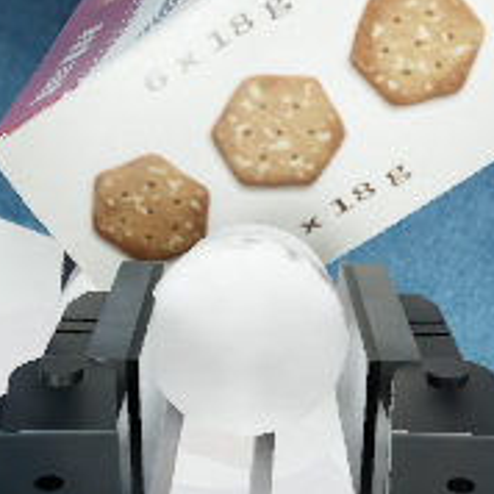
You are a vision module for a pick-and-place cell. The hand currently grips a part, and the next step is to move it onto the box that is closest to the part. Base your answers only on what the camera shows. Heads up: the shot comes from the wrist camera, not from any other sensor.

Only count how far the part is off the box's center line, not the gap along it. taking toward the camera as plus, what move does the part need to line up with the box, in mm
+20.4 mm
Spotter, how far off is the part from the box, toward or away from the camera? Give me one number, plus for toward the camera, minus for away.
-20.4 mm
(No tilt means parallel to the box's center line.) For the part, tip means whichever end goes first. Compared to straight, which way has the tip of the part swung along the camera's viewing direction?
Away from the camera
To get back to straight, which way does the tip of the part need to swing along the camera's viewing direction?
Toward the camera
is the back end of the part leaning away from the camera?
no
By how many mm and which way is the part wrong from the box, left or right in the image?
4.4 mm right
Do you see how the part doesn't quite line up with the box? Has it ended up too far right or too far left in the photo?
It's ended up too far right.
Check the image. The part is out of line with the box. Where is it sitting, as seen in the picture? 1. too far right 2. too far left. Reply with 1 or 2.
1
